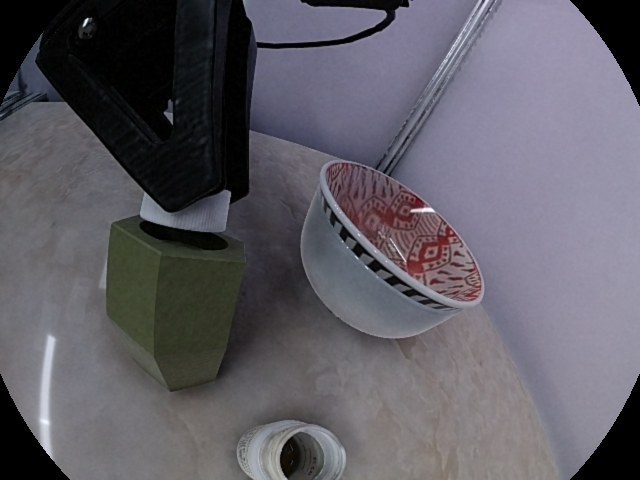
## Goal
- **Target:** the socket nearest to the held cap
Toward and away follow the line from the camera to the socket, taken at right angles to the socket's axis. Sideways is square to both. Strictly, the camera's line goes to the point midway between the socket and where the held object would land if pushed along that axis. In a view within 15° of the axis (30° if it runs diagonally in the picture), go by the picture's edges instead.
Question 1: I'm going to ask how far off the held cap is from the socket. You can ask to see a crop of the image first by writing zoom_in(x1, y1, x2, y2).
zoom_in(80, 100, 290, 310)
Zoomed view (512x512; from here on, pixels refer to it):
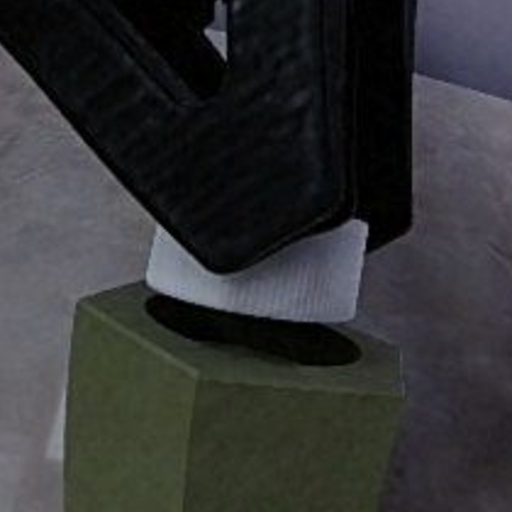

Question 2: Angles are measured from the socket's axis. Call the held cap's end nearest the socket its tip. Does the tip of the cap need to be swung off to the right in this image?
No.

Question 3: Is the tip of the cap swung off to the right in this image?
Yes.

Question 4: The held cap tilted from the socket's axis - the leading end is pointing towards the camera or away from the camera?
Towards

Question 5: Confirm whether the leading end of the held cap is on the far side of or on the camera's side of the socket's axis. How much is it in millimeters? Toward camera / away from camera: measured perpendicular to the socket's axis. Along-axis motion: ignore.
2 mm to the camera's side
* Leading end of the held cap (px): (250, 297)
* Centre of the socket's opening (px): (254, 325)
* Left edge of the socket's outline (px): (147, 299)
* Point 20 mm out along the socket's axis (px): (297, 166)
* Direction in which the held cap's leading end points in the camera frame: [-0.23, 0.97, 0.09]
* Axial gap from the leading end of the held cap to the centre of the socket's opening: 4 mm
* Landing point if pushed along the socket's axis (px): (243, 326)
